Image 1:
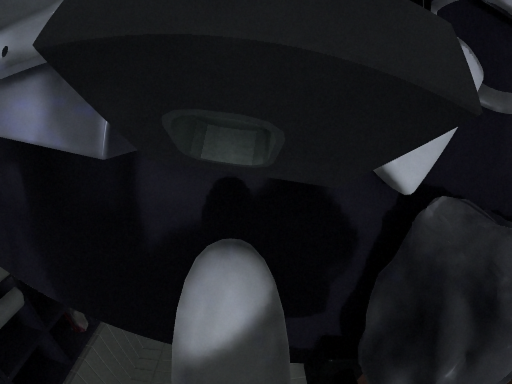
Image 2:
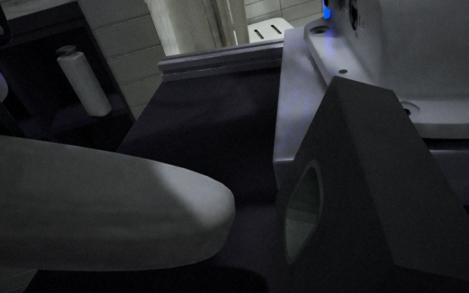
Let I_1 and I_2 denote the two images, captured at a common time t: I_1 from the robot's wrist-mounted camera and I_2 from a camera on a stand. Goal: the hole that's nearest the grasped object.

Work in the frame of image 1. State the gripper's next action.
Tilt the grasped object's back end 7° left, pivoting on its leading end. Move the grasped object 7 mm left and 8 mm closer to the camera. Then guide it straight in.
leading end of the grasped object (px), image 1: [230, 239]
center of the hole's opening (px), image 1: [223, 145]
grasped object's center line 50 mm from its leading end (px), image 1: [231, 372]
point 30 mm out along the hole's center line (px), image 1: [208, 242]
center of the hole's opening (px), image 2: [300, 211]
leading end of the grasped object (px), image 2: [230, 222]
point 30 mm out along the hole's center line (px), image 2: [232, 196]
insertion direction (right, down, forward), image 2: [0.97, 0.23, 0.08]
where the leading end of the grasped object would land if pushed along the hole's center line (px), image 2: [294, 236]
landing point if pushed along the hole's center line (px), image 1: [243, 156]

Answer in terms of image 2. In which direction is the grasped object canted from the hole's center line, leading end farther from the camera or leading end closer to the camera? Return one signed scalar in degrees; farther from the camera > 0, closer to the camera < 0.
4

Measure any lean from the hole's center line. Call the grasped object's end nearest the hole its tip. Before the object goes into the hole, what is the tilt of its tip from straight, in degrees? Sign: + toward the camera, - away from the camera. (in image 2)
-4°

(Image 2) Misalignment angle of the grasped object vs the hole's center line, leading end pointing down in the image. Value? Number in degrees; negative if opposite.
-6
